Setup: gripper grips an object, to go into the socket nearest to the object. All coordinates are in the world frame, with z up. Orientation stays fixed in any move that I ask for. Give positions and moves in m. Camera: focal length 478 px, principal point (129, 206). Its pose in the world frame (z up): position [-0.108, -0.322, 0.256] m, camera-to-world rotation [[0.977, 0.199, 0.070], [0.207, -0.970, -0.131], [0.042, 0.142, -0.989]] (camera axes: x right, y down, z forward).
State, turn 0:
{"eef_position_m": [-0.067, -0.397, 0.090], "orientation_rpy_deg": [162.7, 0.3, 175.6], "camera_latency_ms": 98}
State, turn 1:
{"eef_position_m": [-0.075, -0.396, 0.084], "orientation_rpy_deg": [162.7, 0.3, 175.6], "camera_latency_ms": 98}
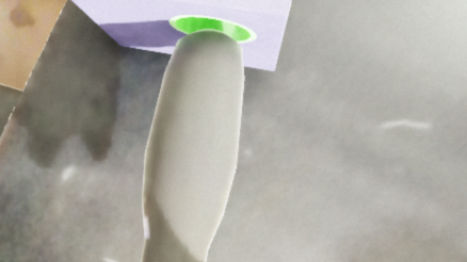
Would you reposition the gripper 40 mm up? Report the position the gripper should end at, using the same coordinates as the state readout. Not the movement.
[-0.075, -0.396, 0.124]
